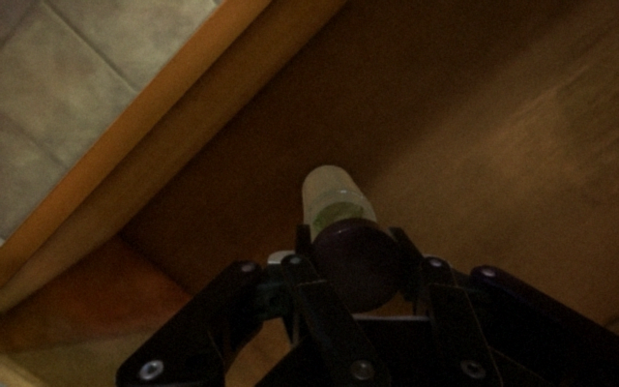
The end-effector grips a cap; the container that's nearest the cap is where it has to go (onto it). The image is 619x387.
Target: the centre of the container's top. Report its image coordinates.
(342, 231)

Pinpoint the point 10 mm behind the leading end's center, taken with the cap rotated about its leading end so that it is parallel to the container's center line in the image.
(356, 270)

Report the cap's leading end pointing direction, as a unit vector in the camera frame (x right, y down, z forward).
[-0.03, -0.26, 0.96]

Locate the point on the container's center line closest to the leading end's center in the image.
(348, 248)

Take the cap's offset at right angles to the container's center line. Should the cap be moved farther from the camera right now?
No

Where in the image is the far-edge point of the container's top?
(353, 261)

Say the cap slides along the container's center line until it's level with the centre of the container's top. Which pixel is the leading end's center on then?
(346, 242)

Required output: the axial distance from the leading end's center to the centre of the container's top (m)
0.020

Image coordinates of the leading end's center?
(353, 260)
